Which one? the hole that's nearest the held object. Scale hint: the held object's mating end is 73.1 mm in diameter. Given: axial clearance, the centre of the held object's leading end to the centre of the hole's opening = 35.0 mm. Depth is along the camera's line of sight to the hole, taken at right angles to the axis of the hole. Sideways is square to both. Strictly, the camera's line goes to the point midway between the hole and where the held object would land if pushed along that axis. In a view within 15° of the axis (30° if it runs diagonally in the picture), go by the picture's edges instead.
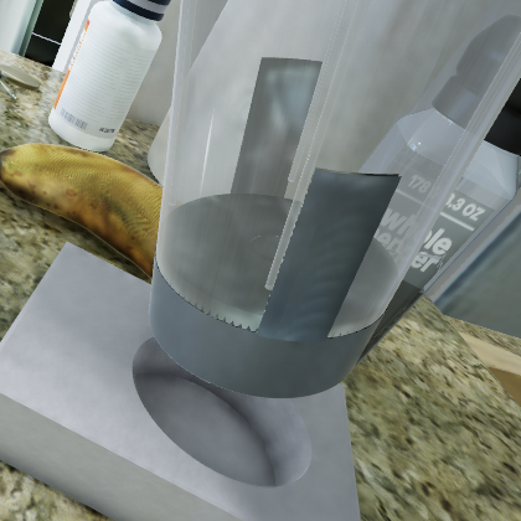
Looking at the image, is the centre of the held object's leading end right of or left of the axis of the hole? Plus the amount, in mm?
8.7 mm left

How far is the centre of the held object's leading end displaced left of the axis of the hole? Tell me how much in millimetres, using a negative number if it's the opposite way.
+8.7

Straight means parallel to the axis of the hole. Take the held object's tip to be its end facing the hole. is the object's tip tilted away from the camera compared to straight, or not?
yes

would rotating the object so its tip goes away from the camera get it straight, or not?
no

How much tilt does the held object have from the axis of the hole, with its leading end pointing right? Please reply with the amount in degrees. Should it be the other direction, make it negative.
+15.2
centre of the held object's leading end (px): (249, 328)
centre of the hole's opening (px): (222, 402)
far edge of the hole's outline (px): (251, 363)
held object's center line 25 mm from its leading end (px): (268, 268)
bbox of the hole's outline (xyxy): [132, 333, 311, 486]
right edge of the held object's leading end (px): (351, 371)
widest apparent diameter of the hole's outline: 207 px
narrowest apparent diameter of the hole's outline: 111 px
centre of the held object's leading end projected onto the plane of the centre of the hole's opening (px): (199, 394)
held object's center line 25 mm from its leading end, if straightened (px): (292, 272)
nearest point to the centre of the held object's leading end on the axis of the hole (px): (275, 337)
